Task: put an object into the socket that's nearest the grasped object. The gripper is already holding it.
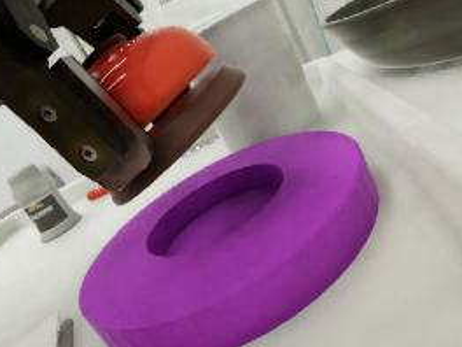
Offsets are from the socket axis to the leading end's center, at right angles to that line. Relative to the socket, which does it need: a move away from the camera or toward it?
away
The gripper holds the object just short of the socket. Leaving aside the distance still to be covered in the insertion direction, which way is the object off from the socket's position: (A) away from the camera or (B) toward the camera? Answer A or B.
B
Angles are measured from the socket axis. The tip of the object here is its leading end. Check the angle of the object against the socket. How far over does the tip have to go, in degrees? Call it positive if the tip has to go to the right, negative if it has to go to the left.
-16°
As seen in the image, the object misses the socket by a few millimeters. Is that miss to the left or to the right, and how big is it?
To the right, 2.8 mm
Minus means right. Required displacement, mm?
2.8 mm
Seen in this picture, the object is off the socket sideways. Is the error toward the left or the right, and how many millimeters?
Toward the right, 2.8 mm
